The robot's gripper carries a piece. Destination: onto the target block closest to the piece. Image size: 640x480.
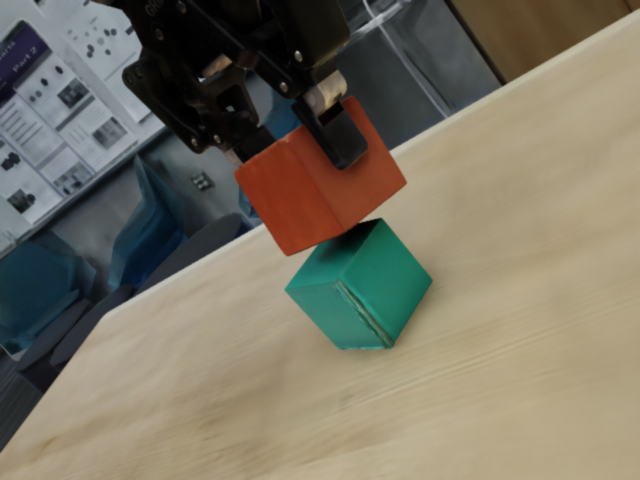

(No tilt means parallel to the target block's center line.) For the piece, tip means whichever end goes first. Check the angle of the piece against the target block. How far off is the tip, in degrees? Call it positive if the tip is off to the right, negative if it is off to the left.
-9°
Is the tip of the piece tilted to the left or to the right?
The tip is tilted to the left.
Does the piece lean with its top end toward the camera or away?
away
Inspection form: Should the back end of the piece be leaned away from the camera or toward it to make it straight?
The back end should be leaned 12° toward the camera.
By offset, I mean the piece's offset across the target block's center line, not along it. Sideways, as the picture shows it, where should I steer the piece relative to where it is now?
Further left
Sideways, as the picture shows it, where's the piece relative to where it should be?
Too far right
